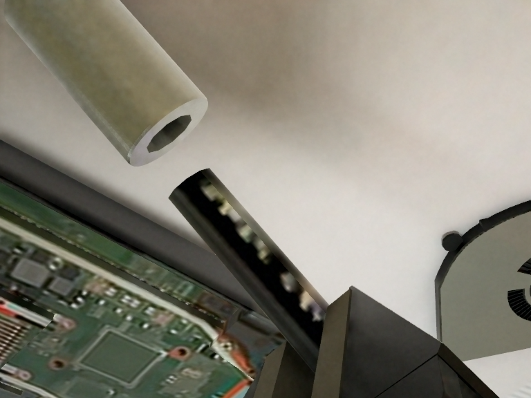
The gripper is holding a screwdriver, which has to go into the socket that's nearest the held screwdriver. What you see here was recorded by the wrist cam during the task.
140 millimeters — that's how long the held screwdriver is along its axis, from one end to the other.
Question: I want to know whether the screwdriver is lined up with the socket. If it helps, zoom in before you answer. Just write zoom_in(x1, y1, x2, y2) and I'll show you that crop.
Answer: zoom_in(50, 80, 320, 350)
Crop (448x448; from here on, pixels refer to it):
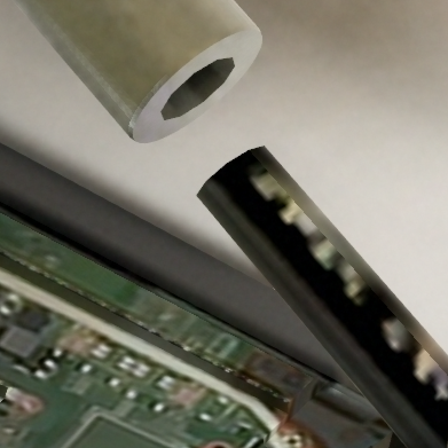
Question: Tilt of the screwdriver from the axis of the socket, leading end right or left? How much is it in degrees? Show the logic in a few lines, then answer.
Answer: Leading end at (231, 170)
30 mm back along its center line: (399, 366)
If it were straight, that would be at (400, 366)
The difference has a component of 1.2 px left
At about 8.79 px/mm, that's 1.2 / 8.79 = 0.1 mm
Its tail end leans asin(0.1 / 30) = 0° that way
Answer: 0°
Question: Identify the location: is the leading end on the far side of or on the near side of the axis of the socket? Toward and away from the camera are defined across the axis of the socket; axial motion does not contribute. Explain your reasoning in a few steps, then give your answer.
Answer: Leading end at (231, 170), socket at (199, 87)
Gap along the axis ≈ 10.9 mm
Pushed straight in, it lands at (171, 102)
Its miss has a component of 6.6 px to the near side
Scale that way ≈ 2.49 px/mm
Offset = 6.6 / 2.49 = 2.7 mm
Answer: Near side
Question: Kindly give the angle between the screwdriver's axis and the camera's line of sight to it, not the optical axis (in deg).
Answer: 79°
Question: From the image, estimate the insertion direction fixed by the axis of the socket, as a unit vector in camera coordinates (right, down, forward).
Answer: [-0.66, -0.75, 0.10]
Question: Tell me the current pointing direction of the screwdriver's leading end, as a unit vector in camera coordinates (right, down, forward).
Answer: [-0.66, -0.75, 0.09]
